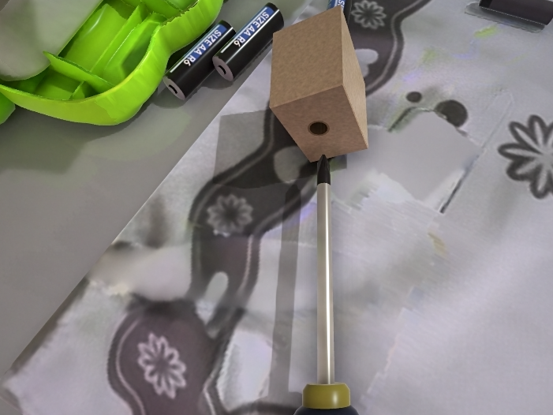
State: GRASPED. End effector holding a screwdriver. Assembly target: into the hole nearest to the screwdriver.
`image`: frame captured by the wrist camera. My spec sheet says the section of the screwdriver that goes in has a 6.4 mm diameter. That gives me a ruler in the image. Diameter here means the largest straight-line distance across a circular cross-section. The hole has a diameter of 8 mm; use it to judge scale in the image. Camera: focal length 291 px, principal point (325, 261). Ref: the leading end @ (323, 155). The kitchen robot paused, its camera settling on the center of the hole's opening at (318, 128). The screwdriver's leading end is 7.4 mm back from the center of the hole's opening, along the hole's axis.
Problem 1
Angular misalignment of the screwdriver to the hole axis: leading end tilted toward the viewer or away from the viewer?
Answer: away
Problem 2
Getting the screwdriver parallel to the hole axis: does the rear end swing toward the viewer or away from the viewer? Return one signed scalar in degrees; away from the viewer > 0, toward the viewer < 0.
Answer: 3
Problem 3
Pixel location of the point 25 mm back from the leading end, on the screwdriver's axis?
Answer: (323, 202)
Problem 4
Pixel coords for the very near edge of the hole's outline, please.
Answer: (318, 122)
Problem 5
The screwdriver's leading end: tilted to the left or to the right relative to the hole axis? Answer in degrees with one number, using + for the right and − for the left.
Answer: 0
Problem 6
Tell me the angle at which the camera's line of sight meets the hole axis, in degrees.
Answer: 50
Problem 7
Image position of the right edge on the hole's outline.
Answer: (327, 128)
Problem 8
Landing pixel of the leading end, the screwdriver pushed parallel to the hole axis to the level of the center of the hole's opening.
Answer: (323, 141)
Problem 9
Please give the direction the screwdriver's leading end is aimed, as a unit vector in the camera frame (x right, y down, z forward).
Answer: [-0.01, -0.95, 0.31]
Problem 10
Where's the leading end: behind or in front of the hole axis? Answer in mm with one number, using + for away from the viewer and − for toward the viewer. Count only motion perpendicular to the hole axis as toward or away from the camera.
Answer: 9
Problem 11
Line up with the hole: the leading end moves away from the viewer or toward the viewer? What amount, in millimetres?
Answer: 9 mm toward
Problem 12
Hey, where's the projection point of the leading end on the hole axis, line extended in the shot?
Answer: (318, 142)
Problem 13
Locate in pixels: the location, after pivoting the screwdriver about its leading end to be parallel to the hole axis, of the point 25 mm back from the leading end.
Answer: (323, 204)
